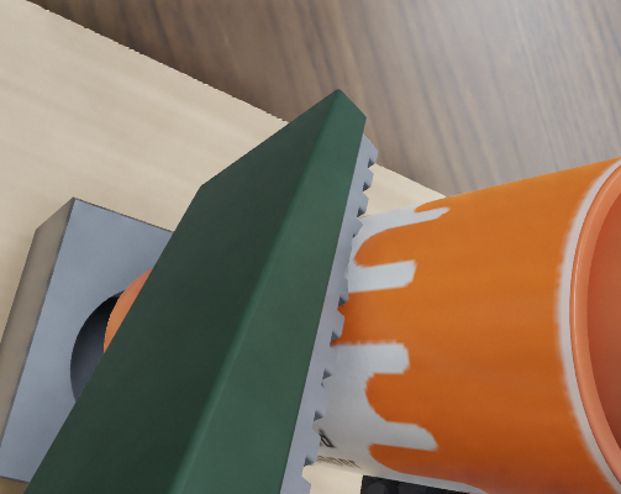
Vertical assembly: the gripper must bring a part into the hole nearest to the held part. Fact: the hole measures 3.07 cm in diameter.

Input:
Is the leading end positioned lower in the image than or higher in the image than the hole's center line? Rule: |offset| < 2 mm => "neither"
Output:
Higher
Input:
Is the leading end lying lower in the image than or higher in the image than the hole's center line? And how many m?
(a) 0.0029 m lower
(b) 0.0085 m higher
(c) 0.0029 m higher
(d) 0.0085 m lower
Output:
c
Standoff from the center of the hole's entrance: 0.0262 m
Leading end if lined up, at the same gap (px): (205, 368)
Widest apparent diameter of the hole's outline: 169 px
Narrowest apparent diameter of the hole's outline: 159 px
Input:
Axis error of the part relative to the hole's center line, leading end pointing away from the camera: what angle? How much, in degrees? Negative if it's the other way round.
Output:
-8
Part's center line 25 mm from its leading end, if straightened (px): (254, 345)
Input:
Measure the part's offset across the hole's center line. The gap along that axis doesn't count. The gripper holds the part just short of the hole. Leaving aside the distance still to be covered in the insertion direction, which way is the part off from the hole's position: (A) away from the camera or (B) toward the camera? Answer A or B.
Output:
B
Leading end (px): (185, 349)
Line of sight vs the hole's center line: 18 deg
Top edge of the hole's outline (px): (151, 285)
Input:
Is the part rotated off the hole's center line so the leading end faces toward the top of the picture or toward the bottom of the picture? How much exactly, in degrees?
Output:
1 deg up
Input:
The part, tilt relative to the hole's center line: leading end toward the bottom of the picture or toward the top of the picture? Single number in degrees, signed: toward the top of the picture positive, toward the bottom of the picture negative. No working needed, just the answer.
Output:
+1
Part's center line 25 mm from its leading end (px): (278, 347)
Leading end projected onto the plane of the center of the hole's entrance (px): (136, 353)
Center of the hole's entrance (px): (153, 368)
